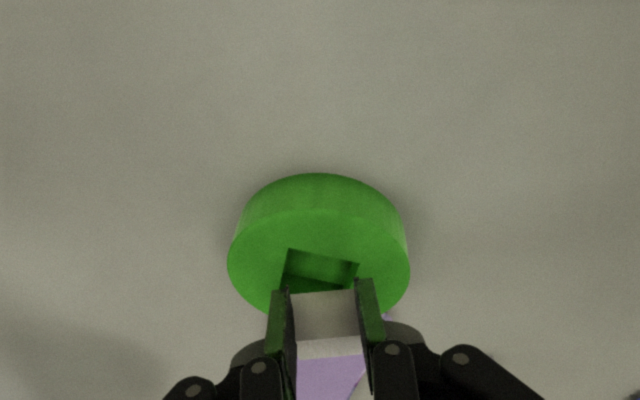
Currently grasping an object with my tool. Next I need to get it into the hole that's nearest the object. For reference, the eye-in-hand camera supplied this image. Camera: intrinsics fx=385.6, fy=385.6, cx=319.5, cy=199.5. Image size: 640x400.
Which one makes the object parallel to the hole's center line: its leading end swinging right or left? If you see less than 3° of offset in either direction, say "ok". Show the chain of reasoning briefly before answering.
Leading end at [324, 303]
20 mm back along its center line: [328, 347]
If it were straight, that would be at [321, 343]
The difference has a component of 7.4 px right
At about 2.34 px/mm, that's 7.4 / 2.34 = 3.2 mm
Its rear end leans asin(3.2 / 20) = 9° that way, so its leading end points left
Final answer: right
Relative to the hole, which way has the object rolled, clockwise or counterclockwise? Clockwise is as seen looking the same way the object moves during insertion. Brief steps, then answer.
Across its leading end, its midline runs from [292, 306] to [356, 300]
Matched to the hole, that would run from [292, 303] to [354, 304]
So it's rolled about 16° counterclockwise
Final answer: counterclockwise
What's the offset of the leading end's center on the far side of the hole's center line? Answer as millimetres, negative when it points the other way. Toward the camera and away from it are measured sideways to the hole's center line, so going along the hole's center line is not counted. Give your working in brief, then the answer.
Leading end at [324, 303], hole at [317, 277]
Gap along the axis ≈ 13.3 mm
Pushed straight in, it lands at [325, 280]
Its miss has a component of 2.2 px away from the camera
Scale that way ≈ 1.3 px/mm
Offset = 2.2 / 1.3 = 1.7 mm
Final answer: 1.7
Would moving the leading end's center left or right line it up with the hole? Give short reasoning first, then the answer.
Leading end at [324, 303], hole at [317, 277]
Gap along the axis ≈ 13.3 mm
Pushed straight in, it lands at [325, 280]
Its miss has a component of 8.6 px right
Scale that way ≈ 2.05 px/mm
Offset = 8.6 / 2.05 = 4.2 mm
Final answer: left
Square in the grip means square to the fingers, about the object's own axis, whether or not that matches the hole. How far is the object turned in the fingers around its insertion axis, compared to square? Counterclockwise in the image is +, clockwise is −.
-3°
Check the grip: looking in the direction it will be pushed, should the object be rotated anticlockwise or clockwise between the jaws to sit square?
It should be rotated anticlockwise between the jaws.
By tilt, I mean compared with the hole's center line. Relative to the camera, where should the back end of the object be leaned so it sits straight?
Toward the camera
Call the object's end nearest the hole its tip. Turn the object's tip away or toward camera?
away
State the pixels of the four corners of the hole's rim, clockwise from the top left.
[288, 247], [362, 263], [342, 304], [276, 290]
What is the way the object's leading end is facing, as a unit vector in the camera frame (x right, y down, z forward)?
[-0.09, -0.79, 0.60]
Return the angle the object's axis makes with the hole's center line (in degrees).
16
